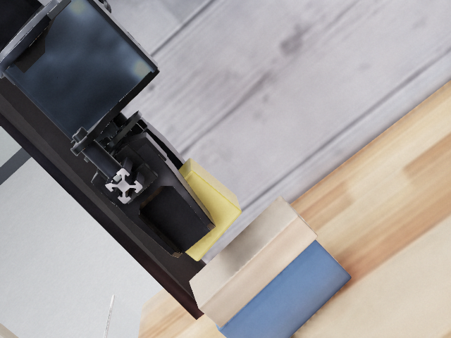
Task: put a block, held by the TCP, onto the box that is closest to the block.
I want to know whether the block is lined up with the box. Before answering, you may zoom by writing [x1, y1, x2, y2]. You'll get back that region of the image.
[130, 98, 370, 338]
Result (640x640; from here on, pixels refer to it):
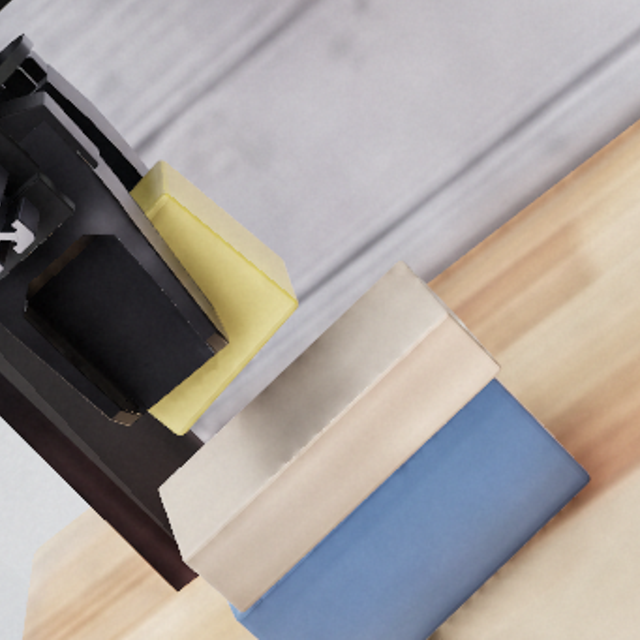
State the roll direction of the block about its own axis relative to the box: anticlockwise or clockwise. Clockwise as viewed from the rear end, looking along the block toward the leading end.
clockwise
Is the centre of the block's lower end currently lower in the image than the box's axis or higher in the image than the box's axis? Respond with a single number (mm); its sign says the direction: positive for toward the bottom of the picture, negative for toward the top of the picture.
0.1
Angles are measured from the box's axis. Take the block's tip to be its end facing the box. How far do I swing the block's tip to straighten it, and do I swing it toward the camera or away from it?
8°, away from the camera
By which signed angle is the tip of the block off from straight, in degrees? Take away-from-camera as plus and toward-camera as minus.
-8°
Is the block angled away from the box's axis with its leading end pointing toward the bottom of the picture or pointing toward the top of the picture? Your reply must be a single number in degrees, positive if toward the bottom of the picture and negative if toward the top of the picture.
-5
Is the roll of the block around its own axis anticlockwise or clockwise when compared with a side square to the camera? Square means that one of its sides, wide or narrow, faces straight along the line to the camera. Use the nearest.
clockwise
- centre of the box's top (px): [294, 403]
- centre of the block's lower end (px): [236, 347]
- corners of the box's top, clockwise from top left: [156, 488], [400, 256], [447, 310], [181, 562]
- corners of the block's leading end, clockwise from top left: [286, 261], [302, 306], [181, 440], [176, 385]
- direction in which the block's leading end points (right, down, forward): [0.75, 0.63, 0.20]
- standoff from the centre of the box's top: 14.8 mm
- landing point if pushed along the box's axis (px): [294, 403]
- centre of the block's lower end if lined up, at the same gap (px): [236, 347]
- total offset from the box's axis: 0.2 mm
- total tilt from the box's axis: 9°
